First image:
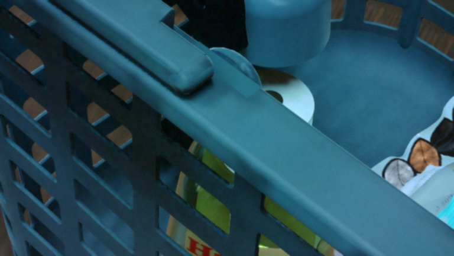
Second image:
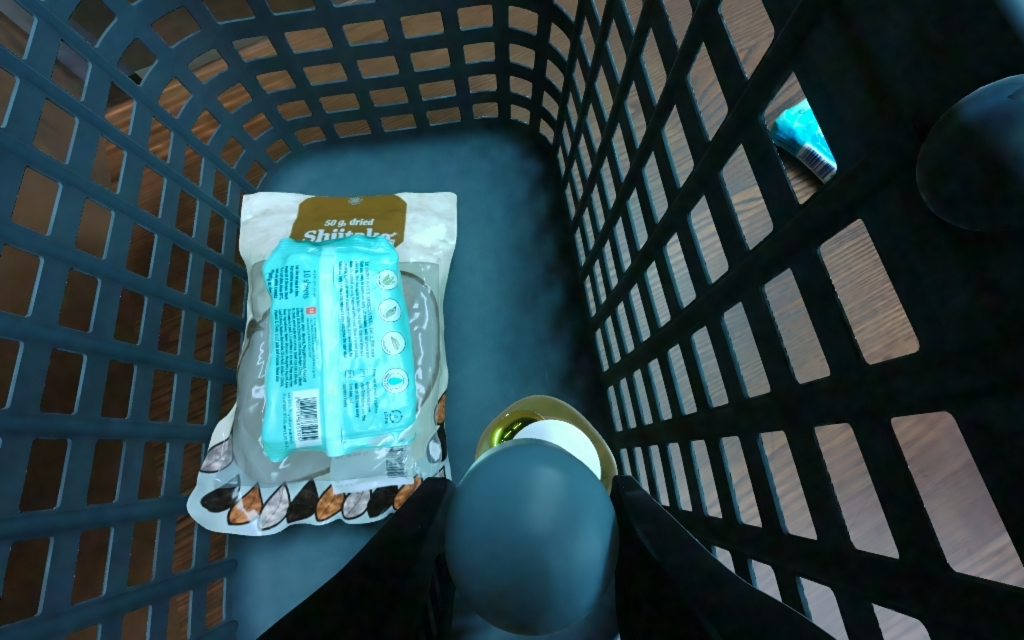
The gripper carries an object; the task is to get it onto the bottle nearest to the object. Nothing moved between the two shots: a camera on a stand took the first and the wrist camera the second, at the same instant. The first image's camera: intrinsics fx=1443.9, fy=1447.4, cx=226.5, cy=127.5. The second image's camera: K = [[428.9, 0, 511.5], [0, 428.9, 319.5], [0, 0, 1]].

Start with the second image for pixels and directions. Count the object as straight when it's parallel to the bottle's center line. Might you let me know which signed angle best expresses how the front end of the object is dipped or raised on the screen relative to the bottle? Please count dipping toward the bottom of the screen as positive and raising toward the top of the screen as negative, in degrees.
-4.5°
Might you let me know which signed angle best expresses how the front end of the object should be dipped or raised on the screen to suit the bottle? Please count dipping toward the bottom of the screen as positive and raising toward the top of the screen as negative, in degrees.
+4.5°
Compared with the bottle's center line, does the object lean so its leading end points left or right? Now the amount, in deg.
2.2 degrees left
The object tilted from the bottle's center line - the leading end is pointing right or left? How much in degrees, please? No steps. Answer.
2.2 degrees left
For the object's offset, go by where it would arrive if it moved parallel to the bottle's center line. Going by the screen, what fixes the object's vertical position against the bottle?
Bring it higher
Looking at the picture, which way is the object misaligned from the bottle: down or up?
Down
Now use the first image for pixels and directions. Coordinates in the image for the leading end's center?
x=274, y=29
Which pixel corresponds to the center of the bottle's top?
x=270, y=99
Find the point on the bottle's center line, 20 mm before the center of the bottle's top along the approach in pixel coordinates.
x=277, y=54
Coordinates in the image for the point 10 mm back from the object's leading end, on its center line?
x=274, y=4
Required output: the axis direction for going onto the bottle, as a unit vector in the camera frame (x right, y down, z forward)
[-0.08, 0.66, 0.74]
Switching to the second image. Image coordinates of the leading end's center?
x=527, y=513
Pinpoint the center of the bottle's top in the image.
x=551, y=469
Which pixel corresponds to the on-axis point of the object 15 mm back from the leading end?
x=530, y=528
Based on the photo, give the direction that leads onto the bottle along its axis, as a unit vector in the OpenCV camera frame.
[0.04, 0.31, 0.95]
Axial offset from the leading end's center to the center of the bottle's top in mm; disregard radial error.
19.1 mm
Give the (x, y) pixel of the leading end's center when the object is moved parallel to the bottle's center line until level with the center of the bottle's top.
x=528, y=505
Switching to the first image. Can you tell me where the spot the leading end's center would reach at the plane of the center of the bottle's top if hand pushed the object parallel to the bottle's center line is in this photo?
x=267, y=73
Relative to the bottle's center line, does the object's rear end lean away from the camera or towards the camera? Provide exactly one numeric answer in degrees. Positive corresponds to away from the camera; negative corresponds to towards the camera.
1.6
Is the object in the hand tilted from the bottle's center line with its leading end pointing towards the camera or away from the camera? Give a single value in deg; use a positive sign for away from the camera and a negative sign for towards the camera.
-1.6
